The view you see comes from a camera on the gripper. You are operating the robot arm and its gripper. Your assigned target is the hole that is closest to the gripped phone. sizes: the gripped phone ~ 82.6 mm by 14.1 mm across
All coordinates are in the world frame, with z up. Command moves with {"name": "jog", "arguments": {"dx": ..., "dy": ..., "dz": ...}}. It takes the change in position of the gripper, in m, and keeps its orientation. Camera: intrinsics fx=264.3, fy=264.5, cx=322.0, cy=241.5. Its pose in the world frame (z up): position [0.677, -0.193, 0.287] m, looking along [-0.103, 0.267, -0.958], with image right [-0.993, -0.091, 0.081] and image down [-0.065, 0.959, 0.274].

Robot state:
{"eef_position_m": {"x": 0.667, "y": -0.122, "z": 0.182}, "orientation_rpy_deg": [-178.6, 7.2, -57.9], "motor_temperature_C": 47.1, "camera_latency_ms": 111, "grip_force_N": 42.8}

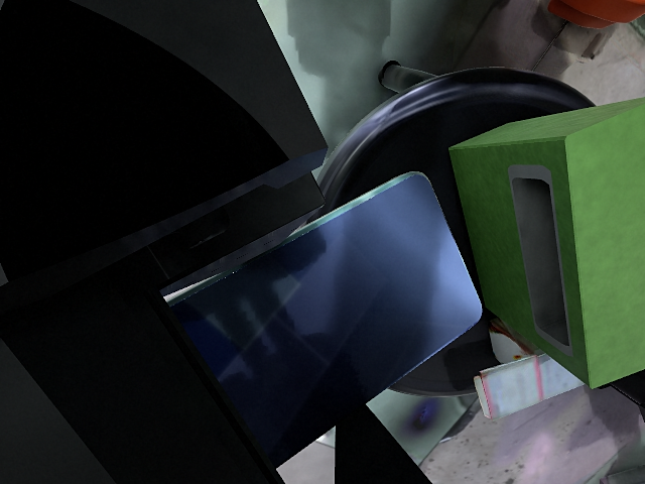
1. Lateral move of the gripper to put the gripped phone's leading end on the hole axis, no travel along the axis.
{"name": "jog", "arguments": {"dx": -0.011, "dy": 0.021, "dz": 0.011}}
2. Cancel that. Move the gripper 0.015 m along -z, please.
{"name": "jog", "arguments": {"dx": 0.000, "dy": 0.000, "dz": -0.015}}
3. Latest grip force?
42.8 N
